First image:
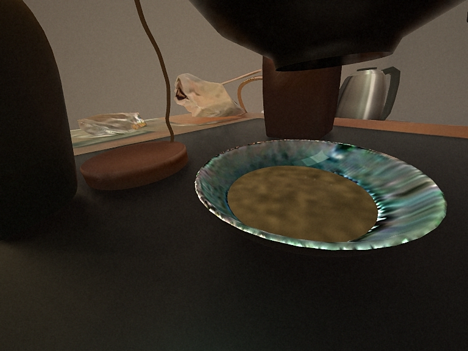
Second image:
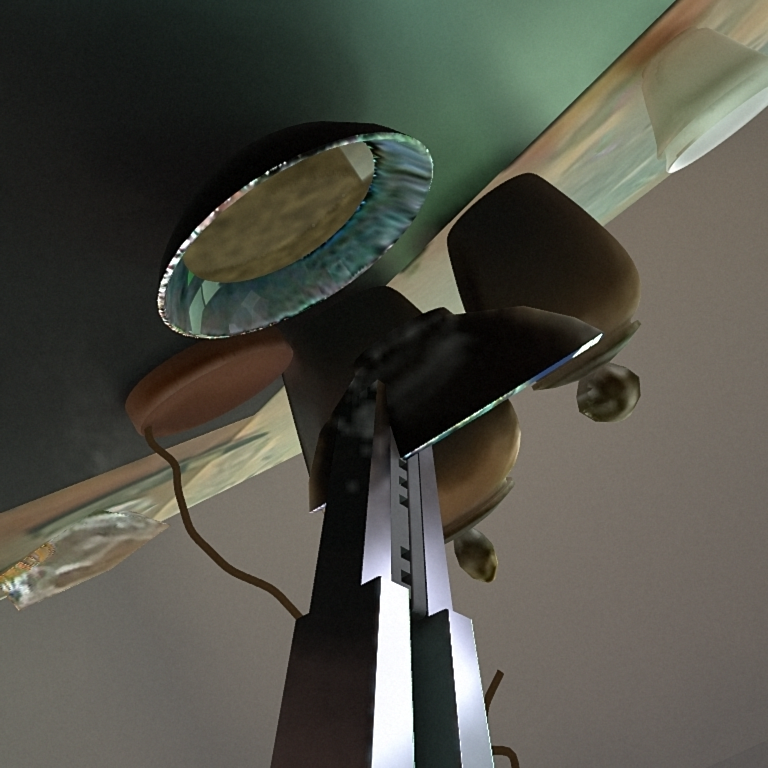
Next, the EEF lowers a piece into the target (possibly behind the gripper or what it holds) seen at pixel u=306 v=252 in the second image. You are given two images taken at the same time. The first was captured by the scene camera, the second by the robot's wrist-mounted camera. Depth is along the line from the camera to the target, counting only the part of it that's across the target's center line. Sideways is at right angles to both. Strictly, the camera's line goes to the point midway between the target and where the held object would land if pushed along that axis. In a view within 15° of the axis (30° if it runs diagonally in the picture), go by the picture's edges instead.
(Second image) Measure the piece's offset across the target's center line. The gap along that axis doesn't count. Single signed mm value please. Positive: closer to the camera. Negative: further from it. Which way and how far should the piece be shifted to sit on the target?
-3.5

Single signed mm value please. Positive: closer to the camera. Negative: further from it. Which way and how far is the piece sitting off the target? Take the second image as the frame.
3.5

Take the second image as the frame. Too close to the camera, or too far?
Too close.

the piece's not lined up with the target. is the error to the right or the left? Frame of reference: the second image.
to the right

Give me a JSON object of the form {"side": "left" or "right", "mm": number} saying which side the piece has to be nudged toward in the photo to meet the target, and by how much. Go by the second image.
{"side": "left", "mm": 8.9}
